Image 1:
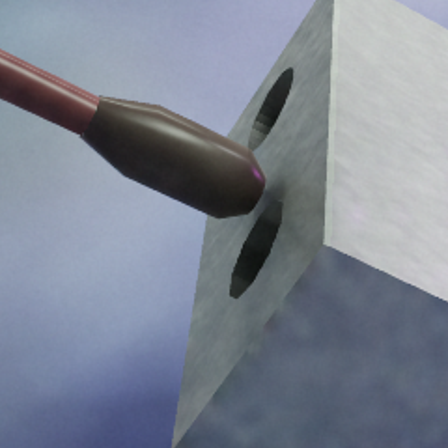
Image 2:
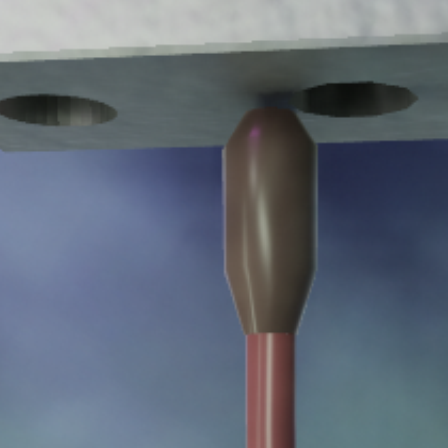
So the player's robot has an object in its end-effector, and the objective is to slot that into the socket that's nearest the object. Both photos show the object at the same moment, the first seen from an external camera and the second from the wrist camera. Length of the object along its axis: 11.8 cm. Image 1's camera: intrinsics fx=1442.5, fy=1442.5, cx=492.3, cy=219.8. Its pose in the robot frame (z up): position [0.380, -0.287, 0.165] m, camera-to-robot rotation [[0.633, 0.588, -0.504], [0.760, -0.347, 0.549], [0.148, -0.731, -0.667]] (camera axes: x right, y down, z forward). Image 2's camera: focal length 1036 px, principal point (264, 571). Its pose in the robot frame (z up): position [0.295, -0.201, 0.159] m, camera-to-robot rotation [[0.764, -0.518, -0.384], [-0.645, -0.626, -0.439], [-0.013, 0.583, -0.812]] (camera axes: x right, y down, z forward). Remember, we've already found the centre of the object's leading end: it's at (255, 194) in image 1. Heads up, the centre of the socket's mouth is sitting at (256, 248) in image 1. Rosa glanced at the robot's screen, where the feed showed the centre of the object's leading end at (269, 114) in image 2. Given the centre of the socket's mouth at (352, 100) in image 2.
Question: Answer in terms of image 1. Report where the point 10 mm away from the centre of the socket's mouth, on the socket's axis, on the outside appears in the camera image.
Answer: (172, 210)

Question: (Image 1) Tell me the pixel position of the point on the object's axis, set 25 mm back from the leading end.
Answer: (45, 95)

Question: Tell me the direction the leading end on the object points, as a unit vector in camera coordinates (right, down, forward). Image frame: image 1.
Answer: [0.83, 0.41, 0.38]

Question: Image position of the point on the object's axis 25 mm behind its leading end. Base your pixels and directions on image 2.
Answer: (270, 387)

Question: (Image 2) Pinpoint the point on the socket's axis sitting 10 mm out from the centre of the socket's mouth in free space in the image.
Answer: (351, 213)

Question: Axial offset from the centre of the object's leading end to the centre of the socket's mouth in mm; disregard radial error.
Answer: 1.3 mm

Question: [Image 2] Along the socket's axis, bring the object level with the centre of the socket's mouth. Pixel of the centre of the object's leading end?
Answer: (269, 99)

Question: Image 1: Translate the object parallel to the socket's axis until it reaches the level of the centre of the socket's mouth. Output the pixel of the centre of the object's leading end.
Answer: (265, 199)

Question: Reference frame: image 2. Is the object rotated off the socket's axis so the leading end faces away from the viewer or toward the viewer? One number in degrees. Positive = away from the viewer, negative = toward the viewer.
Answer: 0.2

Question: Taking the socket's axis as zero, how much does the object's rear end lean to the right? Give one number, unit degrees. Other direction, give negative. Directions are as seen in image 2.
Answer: 0.4

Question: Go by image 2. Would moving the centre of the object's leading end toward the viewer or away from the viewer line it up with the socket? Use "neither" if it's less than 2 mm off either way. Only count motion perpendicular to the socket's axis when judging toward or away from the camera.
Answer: neither
